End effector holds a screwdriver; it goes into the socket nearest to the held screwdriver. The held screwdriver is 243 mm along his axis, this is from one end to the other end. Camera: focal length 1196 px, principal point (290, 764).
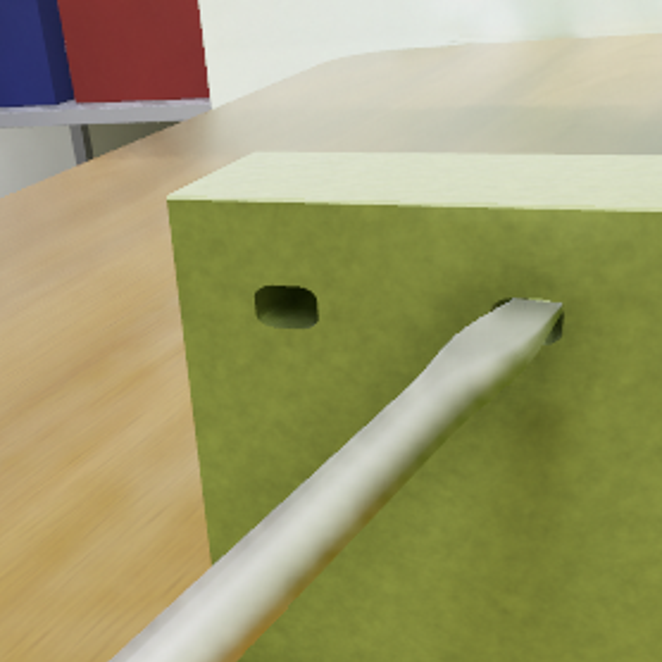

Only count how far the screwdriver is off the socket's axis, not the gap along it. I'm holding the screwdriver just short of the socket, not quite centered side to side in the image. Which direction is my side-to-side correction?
Leftward.
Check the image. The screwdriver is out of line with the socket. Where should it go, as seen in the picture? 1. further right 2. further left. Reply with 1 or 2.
2
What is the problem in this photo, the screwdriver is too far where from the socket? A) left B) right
B
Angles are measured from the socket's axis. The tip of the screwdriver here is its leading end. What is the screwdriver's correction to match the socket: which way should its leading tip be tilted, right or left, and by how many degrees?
Left, 4 degrees
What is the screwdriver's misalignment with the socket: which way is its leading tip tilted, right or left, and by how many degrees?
Right, 4 degrees
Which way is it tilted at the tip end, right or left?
right
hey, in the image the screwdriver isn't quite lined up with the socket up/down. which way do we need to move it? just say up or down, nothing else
down
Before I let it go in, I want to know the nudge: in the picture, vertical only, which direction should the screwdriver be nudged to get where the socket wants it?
Down
